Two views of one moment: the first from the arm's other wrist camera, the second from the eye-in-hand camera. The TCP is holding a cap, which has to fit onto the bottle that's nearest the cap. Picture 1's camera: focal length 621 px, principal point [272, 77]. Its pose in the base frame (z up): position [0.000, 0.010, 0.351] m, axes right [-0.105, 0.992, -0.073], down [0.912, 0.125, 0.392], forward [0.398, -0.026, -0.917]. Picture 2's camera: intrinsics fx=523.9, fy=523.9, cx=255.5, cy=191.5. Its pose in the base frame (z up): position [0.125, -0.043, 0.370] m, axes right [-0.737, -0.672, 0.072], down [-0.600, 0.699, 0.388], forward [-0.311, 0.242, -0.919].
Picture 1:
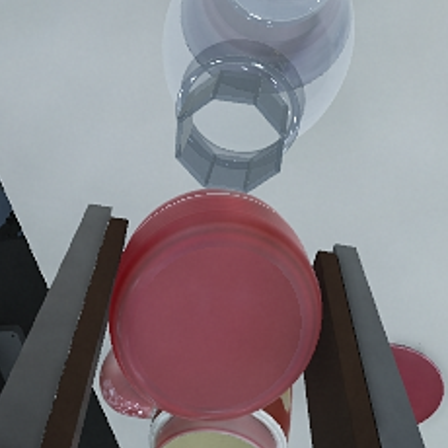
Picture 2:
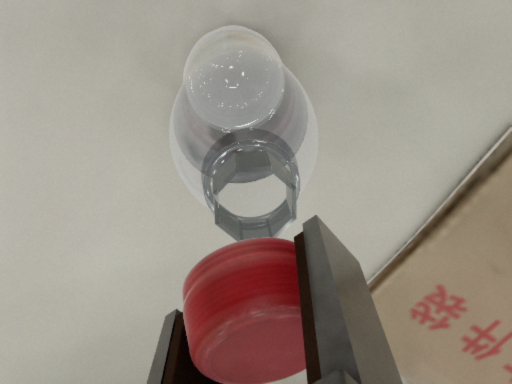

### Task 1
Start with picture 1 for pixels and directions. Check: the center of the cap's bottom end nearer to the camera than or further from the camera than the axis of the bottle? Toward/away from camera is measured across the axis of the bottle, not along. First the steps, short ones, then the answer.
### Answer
Picture 1: leading end at [213, 277], bottle at [229, 145]
Picture 2: leading end at [251, 282], bottle at [255, 205]
Let g be the gap along the axis, d the offset away from picture 1's camera, and s the offset to the right in picture 1
s ≈ 3.4 mm
In picture 1 it looks 22.5 mm out along the axis: 0.51 g + 0.86 d - 0.02 s = 22.5
In picture 2 it looks 17.3 mm out along the axis: 0.42 g - 0.78 d + 0.47 s = 17.3
Solving: g = 41.0 mm, d = 1.9 mm
Answer: further

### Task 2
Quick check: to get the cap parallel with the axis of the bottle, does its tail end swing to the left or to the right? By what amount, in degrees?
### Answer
left, 7°

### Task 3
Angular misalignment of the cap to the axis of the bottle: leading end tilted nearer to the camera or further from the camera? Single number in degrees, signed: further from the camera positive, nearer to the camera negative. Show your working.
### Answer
Leading end at [213, 277]
10 mm back along its center line: [215, 303]
If it were straight, that would be at [203, 321]
The difference has a component of 17.3 px nearer to the camera
At about 4.86 px/mm, that's 17.3 / 4.86 = 3.6 mm
Its tail end leans asin(3.6 / 10) = 21° that way, so its leading end points further from the camera
Answer: 21
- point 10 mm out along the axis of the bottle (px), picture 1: [223, 168]
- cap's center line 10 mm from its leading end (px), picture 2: [260, 319]
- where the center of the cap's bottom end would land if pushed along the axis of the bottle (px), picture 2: [242, 208]
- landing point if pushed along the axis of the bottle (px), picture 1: [241, 156]

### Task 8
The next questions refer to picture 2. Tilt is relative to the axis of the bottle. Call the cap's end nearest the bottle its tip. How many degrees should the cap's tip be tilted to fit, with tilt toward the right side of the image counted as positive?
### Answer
5°

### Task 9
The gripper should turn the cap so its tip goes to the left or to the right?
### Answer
So the tip goes to the right.
